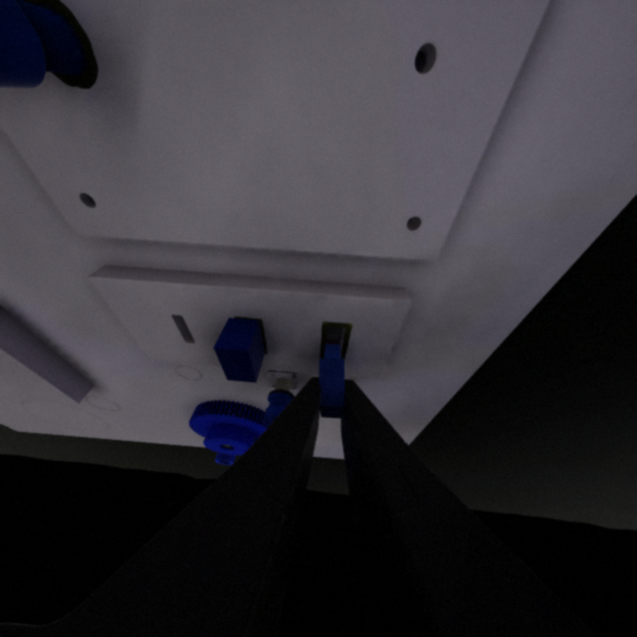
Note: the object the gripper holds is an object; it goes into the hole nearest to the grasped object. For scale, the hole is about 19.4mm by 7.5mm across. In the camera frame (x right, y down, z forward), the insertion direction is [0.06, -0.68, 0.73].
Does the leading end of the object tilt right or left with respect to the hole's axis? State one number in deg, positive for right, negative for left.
1
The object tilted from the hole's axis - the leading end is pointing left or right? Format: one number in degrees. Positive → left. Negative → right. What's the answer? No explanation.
-1
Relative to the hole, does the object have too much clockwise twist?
No.
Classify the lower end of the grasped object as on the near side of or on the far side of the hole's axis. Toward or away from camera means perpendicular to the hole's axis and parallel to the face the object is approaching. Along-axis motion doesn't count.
far side
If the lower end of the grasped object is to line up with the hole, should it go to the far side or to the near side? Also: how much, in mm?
near side, 7 mm
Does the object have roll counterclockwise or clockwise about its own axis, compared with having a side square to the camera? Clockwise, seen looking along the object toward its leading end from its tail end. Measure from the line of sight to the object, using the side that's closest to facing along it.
counterclockwise
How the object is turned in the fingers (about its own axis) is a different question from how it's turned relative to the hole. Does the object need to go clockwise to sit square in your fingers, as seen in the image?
Yes
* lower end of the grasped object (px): [333, 354]
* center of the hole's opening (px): [334, 343]
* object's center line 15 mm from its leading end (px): [332, 384]
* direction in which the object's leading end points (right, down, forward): [0.07, -0.69, 0.72]
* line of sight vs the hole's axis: 49°
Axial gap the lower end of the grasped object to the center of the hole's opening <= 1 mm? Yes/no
yes
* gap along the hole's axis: 0 mm
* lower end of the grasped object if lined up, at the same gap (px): [334, 343]
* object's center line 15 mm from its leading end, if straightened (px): [333, 384]
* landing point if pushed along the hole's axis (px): [333, 353]
